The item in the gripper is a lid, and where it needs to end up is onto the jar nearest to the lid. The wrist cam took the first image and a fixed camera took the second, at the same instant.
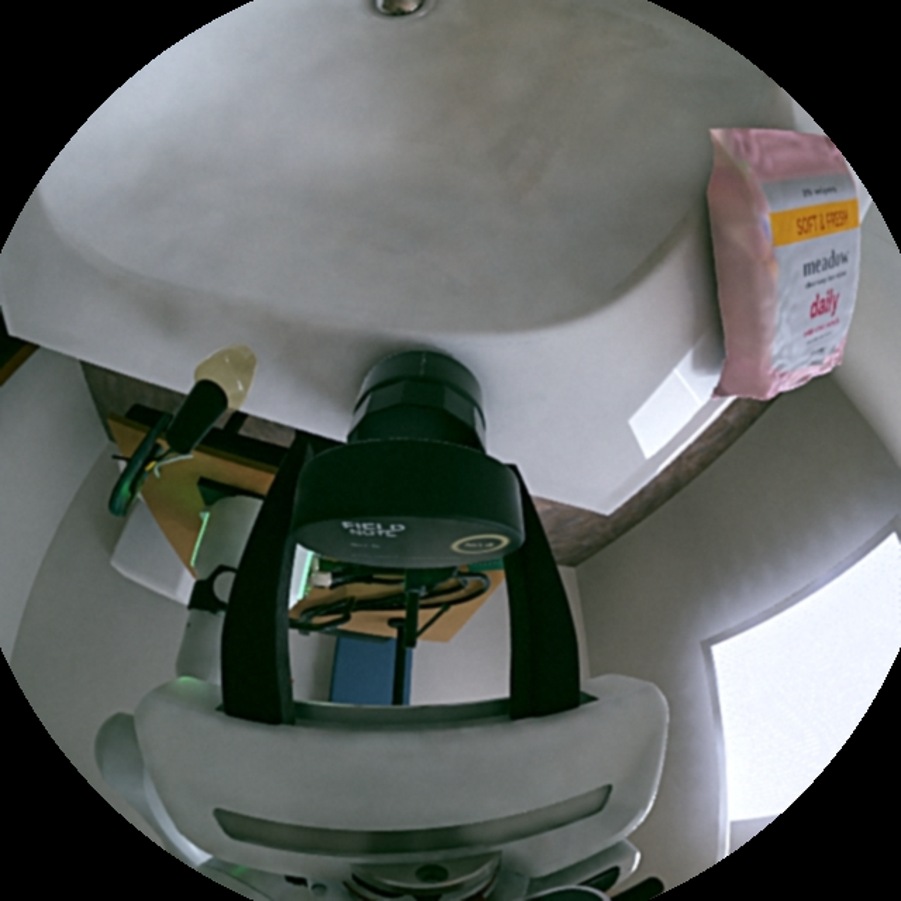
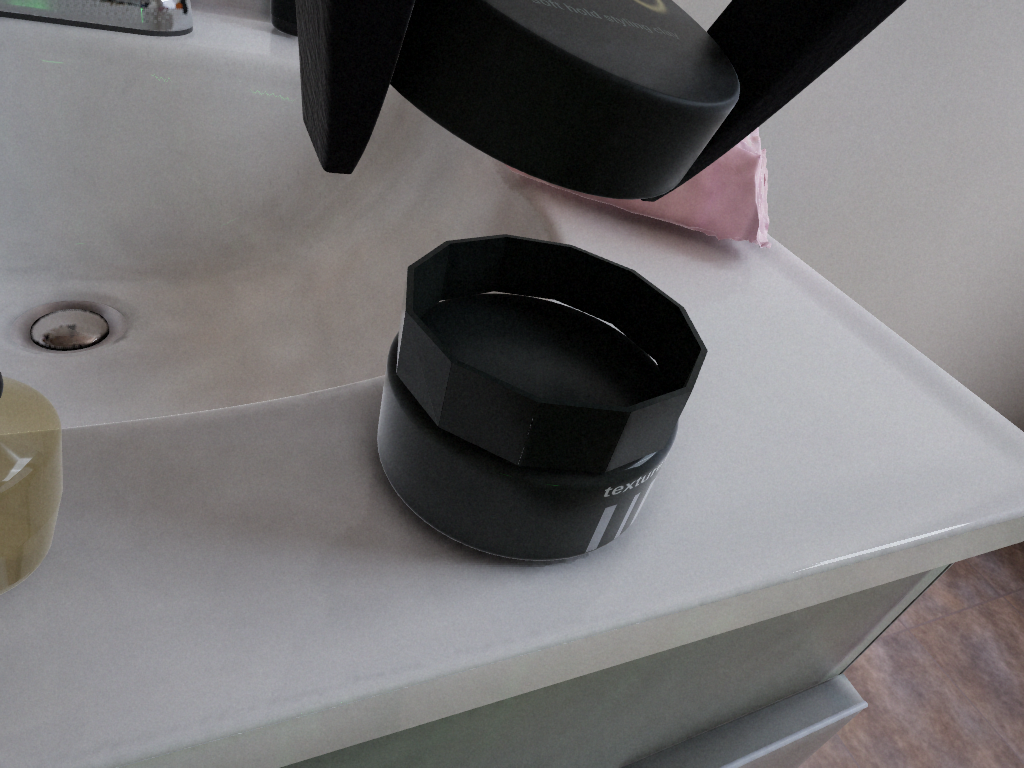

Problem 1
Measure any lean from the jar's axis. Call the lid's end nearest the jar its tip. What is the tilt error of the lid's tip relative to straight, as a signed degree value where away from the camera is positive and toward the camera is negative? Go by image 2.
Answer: +7°
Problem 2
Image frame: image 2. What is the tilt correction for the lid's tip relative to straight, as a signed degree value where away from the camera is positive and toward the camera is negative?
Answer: -7°
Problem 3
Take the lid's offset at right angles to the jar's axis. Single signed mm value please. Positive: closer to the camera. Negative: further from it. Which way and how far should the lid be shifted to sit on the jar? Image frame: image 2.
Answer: 17.6
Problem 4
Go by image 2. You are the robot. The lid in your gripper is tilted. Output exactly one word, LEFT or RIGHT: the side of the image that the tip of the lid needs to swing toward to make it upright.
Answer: RIGHT
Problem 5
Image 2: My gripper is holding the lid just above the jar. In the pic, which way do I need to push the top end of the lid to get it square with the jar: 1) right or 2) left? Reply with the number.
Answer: 2
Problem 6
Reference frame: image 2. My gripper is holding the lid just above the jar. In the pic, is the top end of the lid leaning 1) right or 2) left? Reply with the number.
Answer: 1
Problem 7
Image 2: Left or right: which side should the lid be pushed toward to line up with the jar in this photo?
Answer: right
